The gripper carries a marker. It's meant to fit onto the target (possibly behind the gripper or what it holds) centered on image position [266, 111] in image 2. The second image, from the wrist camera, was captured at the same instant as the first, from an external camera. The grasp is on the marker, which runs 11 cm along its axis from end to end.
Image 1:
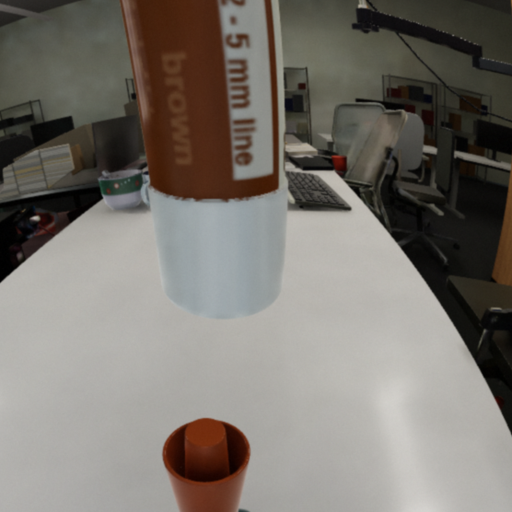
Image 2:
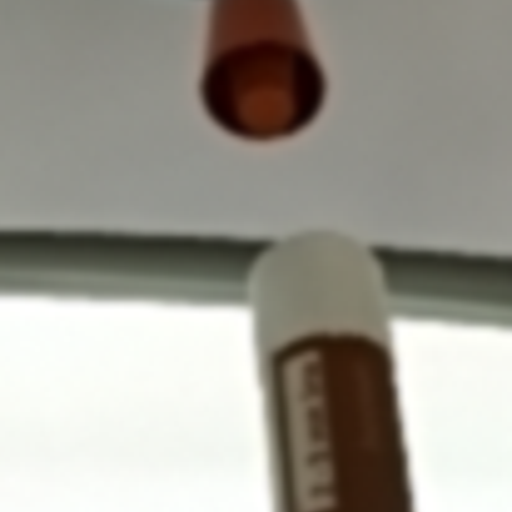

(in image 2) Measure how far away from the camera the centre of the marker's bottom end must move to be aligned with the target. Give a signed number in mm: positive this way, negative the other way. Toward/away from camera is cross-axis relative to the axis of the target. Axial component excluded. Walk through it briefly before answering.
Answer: Image 2: leading end at (314, 274), target at (266, 111)
Image 1: leading end at (222, 285), target at (205, 431)
Let g be the gap along the axis, d the offset away from image 2's camera, and s the offset to the right in image 2
s ≈ 3.9 mm
In image 2 it looks 21.9 mm out along the axis: 0.57 g + 0.82 d - 0.01 s = 21.9
In image 1 it looks 21.0 mm out along the axis: 0.7 g - 0.71 d + 0.03 s = 21.0
Solving: g = 33.4 mm, d = 3.5 mm
=> -3.5
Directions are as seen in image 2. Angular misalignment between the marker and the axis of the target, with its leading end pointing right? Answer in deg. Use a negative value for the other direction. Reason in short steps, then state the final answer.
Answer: Leading end at (314, 274)
30 mm back along its center line: (339, 464)
If it were straight, that would be at (334, 443)
The difference has a component of 3.0 px right
At about 8.34 px/mm, that's 3.0 / 8.34 = 0.4 mm
Its back end leans asin(0.4 / 30) = 1° that way, so its leading end points left
=> -1
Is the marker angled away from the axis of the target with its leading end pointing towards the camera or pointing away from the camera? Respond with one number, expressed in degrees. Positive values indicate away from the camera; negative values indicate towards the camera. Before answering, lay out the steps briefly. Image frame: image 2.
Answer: If it were straight, the marker would be seen about 42° from end-on
It's seen about 50° from end-on
Its back end leans 50 - 42 = 8° away from the camera, so its leading end points towards the camera
=> -8
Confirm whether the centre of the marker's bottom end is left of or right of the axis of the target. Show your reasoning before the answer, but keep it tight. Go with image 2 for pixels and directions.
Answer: Leading end at (314, 274), target at (266, 111)
Gap along the axis ≈ 33.3 mm
Pushed straight on, it lands at (294, 127)
Its miss has a component of 26.6 px right
Scale that way ≈ 6.76 px/mm
Offset = 26.6 / 6.76 = 3.9 mm
=> Right
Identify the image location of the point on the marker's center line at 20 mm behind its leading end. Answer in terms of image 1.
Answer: (216, 152)
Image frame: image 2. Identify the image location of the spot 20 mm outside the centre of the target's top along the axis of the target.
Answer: (275, 194)
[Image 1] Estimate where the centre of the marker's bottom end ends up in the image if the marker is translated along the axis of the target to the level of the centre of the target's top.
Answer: (226, 442)
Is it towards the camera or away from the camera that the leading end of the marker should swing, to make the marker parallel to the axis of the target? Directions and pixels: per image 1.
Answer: Towards
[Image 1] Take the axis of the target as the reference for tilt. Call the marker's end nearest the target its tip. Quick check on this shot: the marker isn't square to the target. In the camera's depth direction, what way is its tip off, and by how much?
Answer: Away from the camera, 8°
